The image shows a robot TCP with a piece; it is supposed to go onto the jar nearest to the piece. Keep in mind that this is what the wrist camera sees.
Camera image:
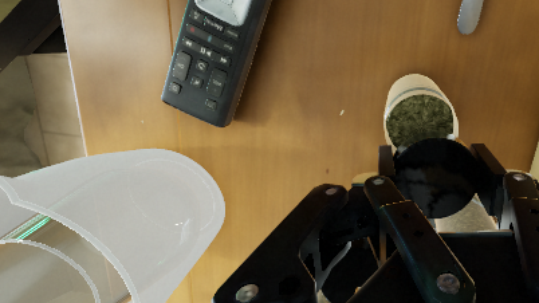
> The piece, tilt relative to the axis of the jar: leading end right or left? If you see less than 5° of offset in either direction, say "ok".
ok
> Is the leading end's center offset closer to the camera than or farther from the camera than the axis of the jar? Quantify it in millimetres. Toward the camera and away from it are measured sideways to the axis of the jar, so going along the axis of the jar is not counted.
farther, 21.6 mm
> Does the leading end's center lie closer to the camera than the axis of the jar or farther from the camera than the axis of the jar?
farther
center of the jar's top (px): (420, 127)
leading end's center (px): (431, 170)
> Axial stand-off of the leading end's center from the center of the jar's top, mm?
Unclear at this size: probably 3 to 21 mm. A closer look would settle it.
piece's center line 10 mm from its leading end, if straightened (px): (433, 178)
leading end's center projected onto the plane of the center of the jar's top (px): (429, 162)
